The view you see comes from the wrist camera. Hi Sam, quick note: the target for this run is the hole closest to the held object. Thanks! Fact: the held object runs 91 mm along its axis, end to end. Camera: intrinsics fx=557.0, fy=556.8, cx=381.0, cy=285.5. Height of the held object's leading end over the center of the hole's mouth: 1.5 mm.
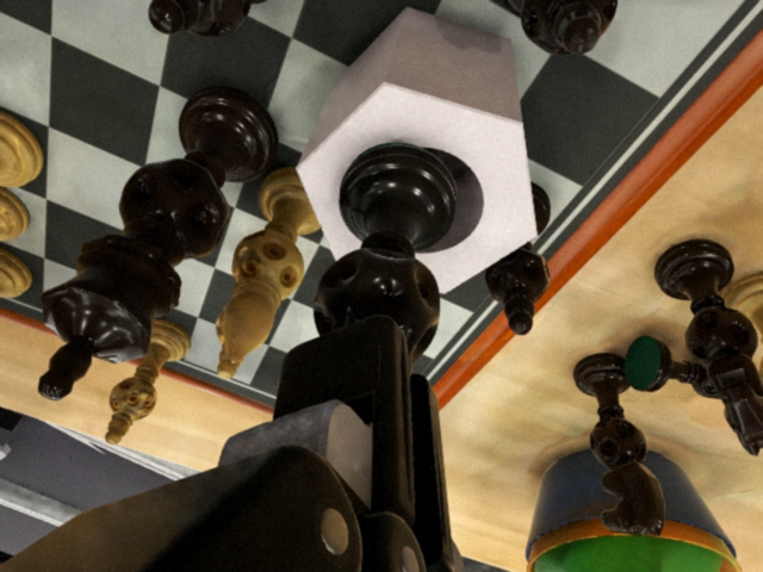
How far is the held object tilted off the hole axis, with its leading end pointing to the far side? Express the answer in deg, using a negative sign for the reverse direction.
0

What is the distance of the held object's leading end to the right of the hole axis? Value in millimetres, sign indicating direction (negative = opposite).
-6

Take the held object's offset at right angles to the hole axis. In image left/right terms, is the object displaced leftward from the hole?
Yes

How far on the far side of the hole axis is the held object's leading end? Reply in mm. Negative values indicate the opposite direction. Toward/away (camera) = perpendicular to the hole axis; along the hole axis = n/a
-3

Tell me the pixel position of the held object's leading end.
(398, 193)

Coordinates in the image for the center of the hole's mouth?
(418, 204)

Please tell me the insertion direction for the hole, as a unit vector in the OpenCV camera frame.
[0.12, -0.67, 0.73]

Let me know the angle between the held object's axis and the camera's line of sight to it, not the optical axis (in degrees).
33°

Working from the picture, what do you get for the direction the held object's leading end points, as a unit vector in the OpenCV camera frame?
[0.12, -0.67, 0.74]

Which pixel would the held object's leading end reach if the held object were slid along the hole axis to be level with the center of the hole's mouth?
(398, 190)
